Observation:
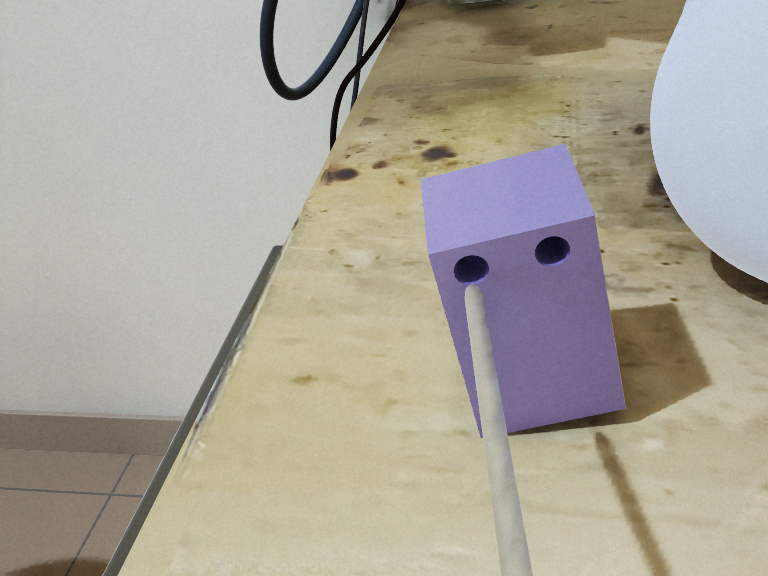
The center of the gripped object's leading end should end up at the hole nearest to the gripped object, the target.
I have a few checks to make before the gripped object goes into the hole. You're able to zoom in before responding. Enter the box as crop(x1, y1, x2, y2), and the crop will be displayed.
crop(380, 200, 570, 390)
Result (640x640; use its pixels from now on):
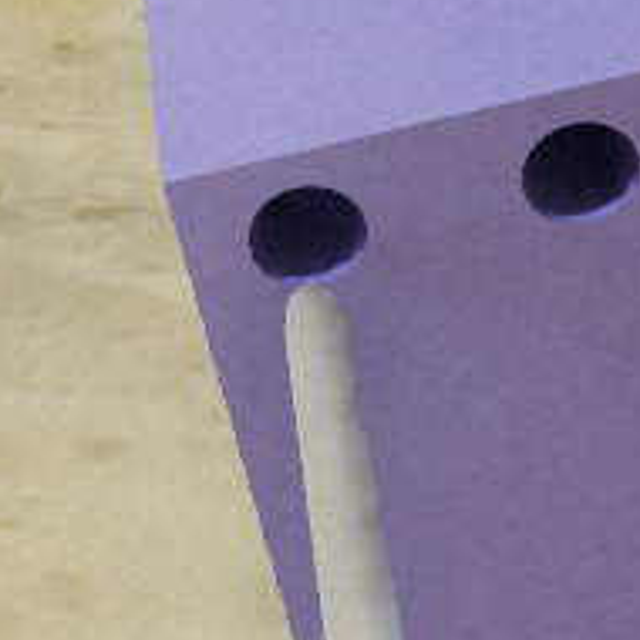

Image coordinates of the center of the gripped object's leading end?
(309, 290)

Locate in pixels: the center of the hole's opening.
(307, 236)

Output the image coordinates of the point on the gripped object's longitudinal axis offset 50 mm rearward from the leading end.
(356, 591)

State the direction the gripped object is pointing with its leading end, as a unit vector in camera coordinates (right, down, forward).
[0.03, -0.37, 0.93]

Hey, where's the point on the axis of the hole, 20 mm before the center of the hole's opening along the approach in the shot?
(331, 379)

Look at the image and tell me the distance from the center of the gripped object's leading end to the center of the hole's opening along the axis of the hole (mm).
14.5 mm

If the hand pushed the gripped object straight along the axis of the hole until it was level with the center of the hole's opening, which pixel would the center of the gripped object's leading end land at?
(292, 190)

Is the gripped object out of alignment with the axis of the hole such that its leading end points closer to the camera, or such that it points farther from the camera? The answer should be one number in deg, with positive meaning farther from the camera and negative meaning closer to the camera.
12

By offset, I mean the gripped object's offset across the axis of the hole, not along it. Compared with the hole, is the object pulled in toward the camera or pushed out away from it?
Pulled in

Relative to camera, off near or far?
Near
